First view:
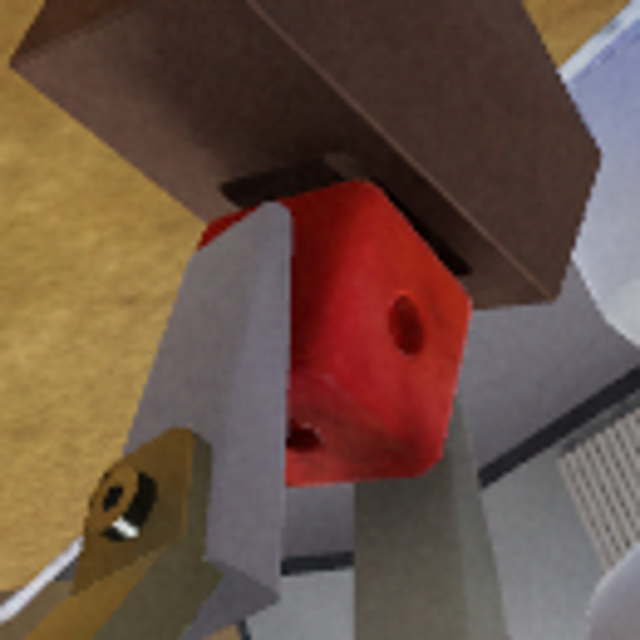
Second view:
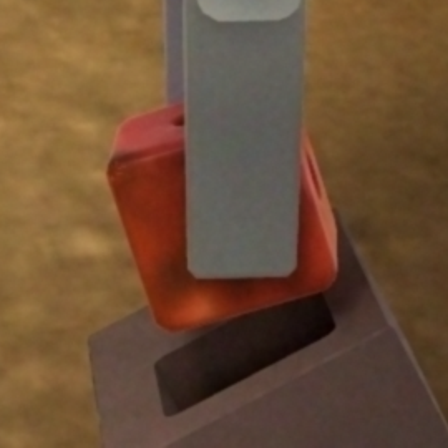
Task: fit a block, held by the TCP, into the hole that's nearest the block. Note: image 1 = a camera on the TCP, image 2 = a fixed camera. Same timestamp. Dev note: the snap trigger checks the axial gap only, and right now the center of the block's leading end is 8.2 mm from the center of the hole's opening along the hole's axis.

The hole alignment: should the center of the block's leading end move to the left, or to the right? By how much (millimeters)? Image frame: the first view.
Left, 1.7 mm
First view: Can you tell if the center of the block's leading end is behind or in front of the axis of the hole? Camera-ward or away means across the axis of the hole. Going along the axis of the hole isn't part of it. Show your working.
The first view: leading end at (342, 256), hole at (342, 229)
The second view: leading end at (252, 287), hole at (242, 346)
Let g be the gap along the axis, d the offset away from the first view's camera, and s the offset to the right in the first view
s ≈ 1.7 mm
In the first view it looks 4.0 mm out along the axis: 0.88 g + 0.47 d = 4.0
In the second view it looks 6.7 mm across the axis (right is positive): -0.85 d + 0.53 s = 6.7
Solving: g = 8.2 mm, d = -6.8 mm
So: In front
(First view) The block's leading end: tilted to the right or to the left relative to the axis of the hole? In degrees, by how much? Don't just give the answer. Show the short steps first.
Leading end at (342, 256)
30 mm back along its center line: (296, 414)
If it were straight, that would be at (275, 419)
The difference has a component of 17.5 px to the right
At about 6.63 px/mm, that's 17.5 / 6.63 = 2.6 mm
Its back end leans asin(2.6 / 30) = 5° that way, so its leading end points to the left
So: Left, 5°
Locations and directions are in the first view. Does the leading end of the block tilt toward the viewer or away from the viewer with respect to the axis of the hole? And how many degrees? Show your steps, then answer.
If it were straight, the block would be seen about 63° from end-on
It's seen about 55° from end-on
Its back end leans 63 - 55 = 8° toward the viewer, so its leading end points away from the viewer
So: Away, 8°
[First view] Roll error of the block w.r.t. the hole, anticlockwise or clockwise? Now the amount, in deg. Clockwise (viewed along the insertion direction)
Clockwise, 7°
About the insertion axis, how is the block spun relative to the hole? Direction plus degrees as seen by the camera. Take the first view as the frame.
CW 7°
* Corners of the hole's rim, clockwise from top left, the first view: (210, 185), (346, 149), (478, 274), (339, 292)
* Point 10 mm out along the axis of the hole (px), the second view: (217, 300)
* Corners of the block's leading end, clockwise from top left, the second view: (170, 285), (338, 237), (339, 290), (161, 341)
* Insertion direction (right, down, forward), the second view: [0.46, 0.85, 0.23]
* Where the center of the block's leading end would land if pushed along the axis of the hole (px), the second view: (272, 325)
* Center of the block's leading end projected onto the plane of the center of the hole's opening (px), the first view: (359, 215)
